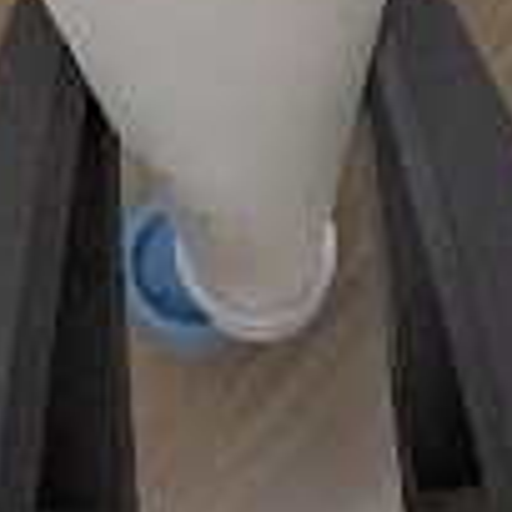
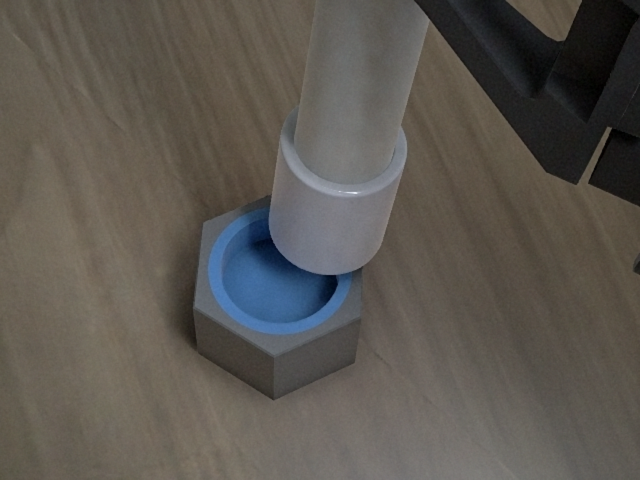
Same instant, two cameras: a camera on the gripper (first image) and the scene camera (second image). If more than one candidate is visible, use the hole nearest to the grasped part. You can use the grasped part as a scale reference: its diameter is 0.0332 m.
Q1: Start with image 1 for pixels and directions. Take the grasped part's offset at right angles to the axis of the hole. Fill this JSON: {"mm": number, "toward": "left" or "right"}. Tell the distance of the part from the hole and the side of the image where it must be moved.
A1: {"mm": 16.8, "toward": "left"}
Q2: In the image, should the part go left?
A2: Yes
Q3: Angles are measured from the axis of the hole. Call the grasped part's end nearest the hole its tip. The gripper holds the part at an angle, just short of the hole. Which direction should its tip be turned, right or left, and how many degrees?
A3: Right, 4.5 degrees
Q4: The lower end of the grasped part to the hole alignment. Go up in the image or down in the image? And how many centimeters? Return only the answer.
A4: Up, 0.53 cm
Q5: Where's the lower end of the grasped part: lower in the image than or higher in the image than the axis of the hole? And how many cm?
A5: Lower, 0.53 cm
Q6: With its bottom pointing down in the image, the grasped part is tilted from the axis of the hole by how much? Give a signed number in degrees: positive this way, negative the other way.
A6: -2.3
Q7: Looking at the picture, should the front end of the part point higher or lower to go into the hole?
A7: lower
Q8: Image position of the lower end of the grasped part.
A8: (259, 275)
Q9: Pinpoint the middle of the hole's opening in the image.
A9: (195, 259)
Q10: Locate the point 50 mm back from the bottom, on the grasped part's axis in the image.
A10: (254, 239)
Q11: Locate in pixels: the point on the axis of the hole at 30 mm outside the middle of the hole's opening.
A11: (173, 232)
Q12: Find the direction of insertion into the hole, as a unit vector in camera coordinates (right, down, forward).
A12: [0.10, 0.38, 0.92]
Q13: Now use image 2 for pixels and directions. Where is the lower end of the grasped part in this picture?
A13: (326, 226)
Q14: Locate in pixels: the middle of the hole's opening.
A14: (280, 268)
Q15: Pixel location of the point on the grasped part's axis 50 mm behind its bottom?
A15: (348, 123)
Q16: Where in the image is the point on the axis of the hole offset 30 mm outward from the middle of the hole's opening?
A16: (281, 216)
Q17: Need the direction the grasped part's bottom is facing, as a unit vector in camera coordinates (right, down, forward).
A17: [-0.11, 0.51, 0.85]
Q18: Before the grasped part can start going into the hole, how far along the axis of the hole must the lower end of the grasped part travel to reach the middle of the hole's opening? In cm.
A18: 0.35 cm
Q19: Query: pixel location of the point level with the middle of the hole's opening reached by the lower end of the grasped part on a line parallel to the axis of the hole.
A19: (325, 232)
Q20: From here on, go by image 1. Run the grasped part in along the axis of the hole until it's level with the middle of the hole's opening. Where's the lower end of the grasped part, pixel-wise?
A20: (261, 278)
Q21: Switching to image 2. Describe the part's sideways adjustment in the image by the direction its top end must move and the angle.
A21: Left, 4.1°
